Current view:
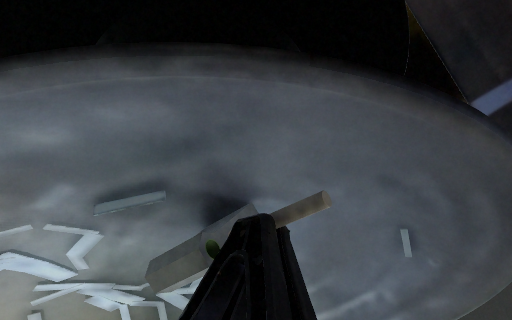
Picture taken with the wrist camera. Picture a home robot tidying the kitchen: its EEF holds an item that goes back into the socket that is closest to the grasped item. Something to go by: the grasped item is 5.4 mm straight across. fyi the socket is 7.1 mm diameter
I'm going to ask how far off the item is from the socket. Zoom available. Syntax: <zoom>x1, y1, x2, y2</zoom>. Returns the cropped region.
<zoom>160, 160, 300, 300</zoom>
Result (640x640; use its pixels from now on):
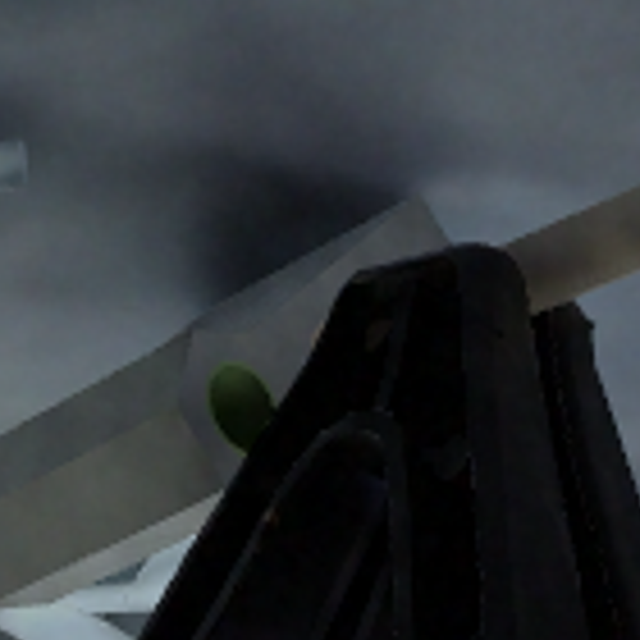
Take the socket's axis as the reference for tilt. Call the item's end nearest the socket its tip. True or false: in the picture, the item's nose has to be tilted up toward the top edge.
False
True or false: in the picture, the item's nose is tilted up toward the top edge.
True
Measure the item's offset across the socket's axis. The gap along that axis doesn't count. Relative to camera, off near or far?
Near
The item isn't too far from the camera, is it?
No, it isn't.
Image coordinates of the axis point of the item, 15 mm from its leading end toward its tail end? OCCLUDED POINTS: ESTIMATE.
x=491, y=290
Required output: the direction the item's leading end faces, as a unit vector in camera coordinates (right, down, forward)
[-0.77, 0.41, 0.49]
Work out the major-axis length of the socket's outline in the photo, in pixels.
91
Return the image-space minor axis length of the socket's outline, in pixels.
59
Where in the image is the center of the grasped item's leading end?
x=333, y=357
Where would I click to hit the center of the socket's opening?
x=243, y=408
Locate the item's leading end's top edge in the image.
x=319, y=324
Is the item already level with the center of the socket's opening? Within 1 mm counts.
no
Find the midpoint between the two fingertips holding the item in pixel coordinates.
x=463, y=287
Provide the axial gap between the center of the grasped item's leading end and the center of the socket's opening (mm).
12.6
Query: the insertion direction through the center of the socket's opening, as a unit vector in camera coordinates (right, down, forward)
[-0.74, 0.46, 0.48]
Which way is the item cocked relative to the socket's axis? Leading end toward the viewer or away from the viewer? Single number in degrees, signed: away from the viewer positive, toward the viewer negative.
0
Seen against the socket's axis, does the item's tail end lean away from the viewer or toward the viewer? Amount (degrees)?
0 degrees
